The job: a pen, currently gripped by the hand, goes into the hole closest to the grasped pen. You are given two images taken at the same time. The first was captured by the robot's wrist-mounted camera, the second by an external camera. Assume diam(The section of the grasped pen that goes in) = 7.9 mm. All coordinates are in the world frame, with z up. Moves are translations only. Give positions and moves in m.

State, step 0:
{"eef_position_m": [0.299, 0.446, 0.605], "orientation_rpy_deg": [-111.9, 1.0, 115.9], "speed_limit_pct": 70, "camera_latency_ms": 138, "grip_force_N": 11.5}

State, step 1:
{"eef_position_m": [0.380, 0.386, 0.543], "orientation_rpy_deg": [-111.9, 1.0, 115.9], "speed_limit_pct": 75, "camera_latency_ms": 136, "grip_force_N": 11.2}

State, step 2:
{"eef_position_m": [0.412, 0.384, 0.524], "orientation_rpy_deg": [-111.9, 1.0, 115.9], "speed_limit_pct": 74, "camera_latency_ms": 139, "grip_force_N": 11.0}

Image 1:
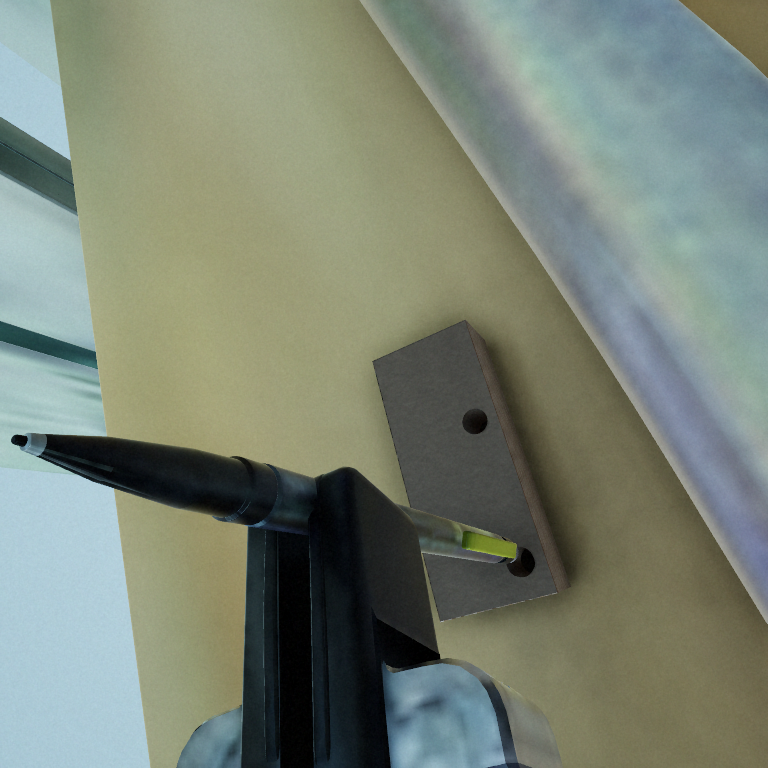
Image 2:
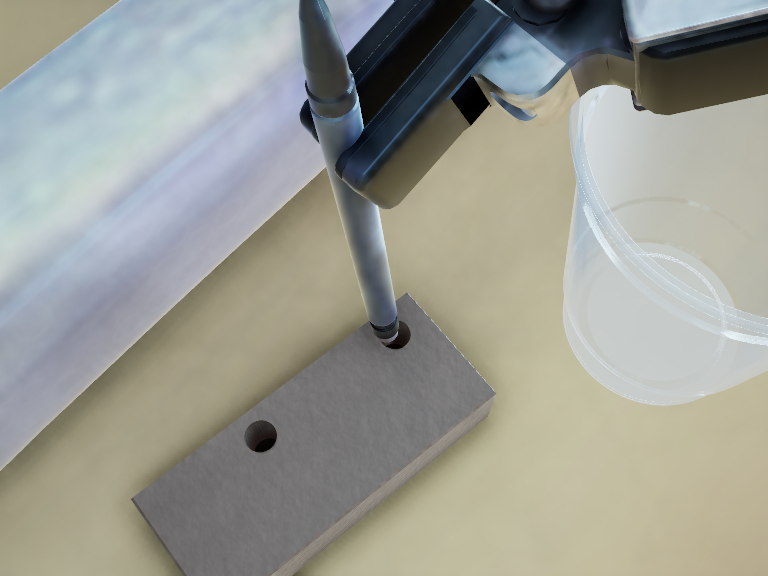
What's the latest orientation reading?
[-111.9, 1.0, 115.9]
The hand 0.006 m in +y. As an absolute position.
[0.412, 0.390, 0.524]
